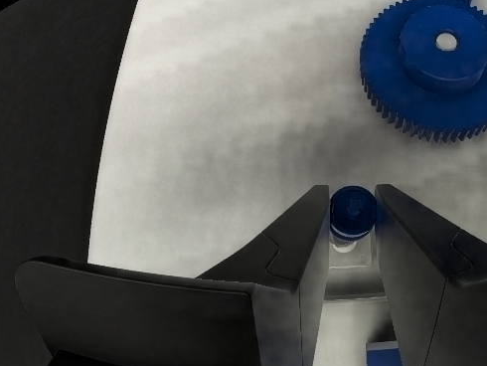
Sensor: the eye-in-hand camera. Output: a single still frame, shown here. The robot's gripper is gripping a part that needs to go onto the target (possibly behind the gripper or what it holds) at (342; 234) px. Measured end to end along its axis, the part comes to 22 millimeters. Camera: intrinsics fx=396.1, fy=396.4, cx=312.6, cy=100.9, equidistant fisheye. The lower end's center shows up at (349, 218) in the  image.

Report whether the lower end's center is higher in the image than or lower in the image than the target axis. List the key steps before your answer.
Lower end at (349, 218), target at (342, 234)
Gap along the axis ≈ 2.8 mm
Pushed straight on, it lands at (350, 219)
Its miss has a component of 14.2 px toward the top of the picture
Scale that way ≈ 3.28 px/mm
Offset = 14.2 / 3.28 = 4.3 mm
Answer: higher
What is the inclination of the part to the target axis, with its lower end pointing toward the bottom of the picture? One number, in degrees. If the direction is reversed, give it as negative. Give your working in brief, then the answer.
Lower end at (349, 218)
20 mm back along its center line: (354, 206)
If it were straight, that would be at (348, 203)
The difference has a component of 3.0 px toward the bottom of the picture
At about 3.98 px/mm, that's 3.0 / 3.98 = 0.8 mm
Its upper end leans asin(0.8 / 20) = 2° that way, so its lower end points toward the top of the picture
Answer: -2
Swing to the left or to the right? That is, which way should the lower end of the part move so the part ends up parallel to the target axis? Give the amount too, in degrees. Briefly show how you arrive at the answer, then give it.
Lower end at (349, 218)
20 mm back along its center line: (354, 206)
If it were straight, that would be at (348, 203)
The difference has a component of 6.6 px to the right
At about 4.12 px/mm, that's 6.6 / 4.12 = 1.6 mm
Its upper end leans asin(1.6 / 20) = 5° that way, so its lower end points to the left
Answer: 5° right
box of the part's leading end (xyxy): [325, 194, 374, 242]
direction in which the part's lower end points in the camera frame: [0.03, 0.43, 0.90]
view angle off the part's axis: 9°
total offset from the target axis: 4.9 mm
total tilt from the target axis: 5°
